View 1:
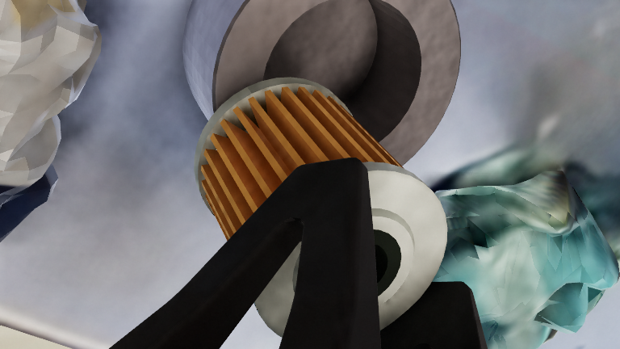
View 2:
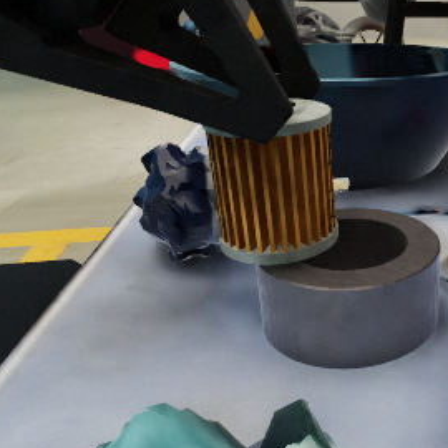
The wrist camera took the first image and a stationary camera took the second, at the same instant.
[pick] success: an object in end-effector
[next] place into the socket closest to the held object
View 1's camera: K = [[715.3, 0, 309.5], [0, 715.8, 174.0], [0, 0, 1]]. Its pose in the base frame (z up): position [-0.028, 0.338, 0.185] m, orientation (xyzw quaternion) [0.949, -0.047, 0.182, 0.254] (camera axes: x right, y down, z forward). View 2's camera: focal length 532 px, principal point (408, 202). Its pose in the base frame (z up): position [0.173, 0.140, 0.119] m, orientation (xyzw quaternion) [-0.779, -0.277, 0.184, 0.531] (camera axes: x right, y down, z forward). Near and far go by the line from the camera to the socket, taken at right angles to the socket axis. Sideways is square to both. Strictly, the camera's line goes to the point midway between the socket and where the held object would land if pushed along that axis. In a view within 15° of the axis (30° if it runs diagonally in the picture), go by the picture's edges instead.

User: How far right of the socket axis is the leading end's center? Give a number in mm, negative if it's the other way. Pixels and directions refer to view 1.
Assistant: -25.5

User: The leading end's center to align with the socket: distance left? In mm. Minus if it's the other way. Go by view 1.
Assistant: -25.5

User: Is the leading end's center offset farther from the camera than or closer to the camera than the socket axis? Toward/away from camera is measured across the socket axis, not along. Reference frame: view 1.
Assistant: farther
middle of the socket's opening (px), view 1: (344, 81)
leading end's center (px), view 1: (276, 156)
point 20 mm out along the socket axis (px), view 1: (380, 113)
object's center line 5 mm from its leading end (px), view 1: (283, 165)
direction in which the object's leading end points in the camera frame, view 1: [-0.37, -0.48, 0.80]
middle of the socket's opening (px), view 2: (349, 241)
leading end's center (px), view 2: (280, 237)
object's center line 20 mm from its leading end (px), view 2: (275, 187)
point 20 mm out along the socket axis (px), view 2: (347, 192)
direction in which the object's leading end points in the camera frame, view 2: [0.00, 0.93, 0.38]
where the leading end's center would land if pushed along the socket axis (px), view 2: (281, 242)
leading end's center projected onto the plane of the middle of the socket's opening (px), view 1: (274, 152)
